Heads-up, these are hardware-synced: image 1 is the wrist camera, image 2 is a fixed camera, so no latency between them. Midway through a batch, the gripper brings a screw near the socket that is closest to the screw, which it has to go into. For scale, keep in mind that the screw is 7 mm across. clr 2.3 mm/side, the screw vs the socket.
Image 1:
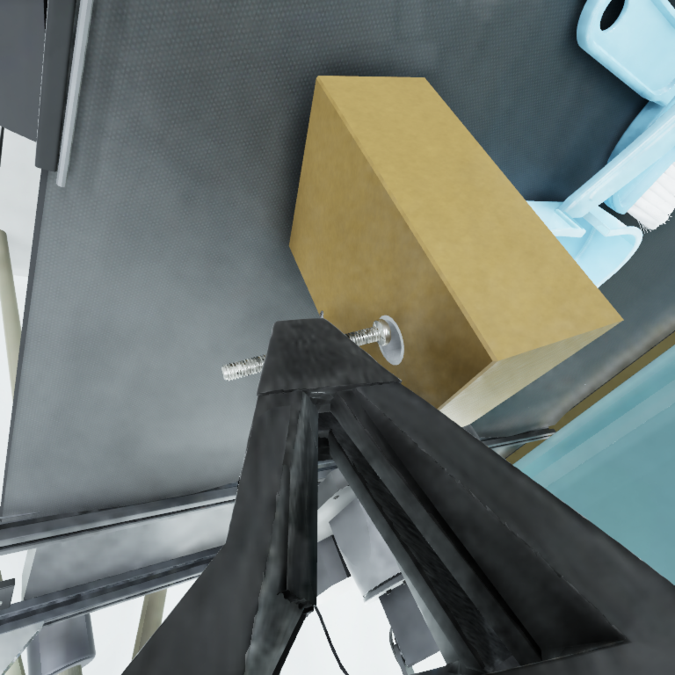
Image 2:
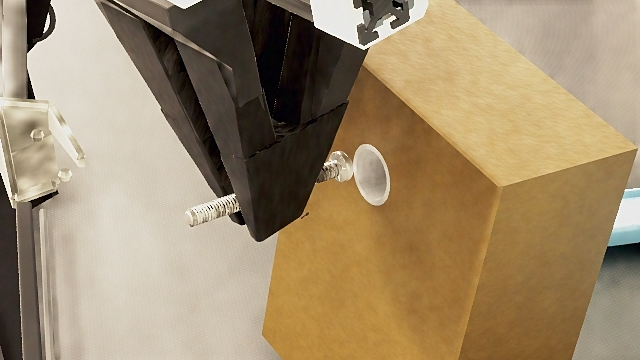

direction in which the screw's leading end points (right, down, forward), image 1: [0.92, -0.24, 0.30]
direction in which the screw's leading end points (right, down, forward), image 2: [0.79, -0.27, 0.54]
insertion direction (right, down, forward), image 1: [0.90, -0.22, 0.37]
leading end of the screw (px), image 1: [387, 330]
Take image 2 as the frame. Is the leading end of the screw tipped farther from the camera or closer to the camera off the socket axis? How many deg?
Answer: 1.9° farther
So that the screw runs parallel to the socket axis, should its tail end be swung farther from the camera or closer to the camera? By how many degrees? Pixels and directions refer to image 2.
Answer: 1.9° farther
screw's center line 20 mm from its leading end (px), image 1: [315, 349]
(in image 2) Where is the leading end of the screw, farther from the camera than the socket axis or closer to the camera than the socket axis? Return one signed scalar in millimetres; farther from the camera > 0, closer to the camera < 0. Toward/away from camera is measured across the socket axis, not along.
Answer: +4.5
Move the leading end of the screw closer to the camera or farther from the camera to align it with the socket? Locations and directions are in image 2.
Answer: closer
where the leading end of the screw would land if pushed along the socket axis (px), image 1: [396, 328]
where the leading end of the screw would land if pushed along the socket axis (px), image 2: [356, 161]
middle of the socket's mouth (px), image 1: [389, 340]
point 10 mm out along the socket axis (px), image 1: [357, 348]
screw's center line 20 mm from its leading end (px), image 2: [274, 188]
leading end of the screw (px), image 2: [347, 164]
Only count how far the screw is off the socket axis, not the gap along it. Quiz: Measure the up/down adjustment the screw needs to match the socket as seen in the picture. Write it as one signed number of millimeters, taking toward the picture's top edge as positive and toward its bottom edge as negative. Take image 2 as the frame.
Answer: -3.7 mm
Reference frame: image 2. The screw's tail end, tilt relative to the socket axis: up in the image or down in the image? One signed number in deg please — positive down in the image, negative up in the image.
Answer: +3.8
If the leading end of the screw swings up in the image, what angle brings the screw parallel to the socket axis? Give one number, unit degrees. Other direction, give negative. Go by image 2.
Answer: -3.8
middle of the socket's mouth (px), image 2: [371, 174]
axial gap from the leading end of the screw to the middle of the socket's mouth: 2.6 mm
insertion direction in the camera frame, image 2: [0.83, -0.22, 0.52]
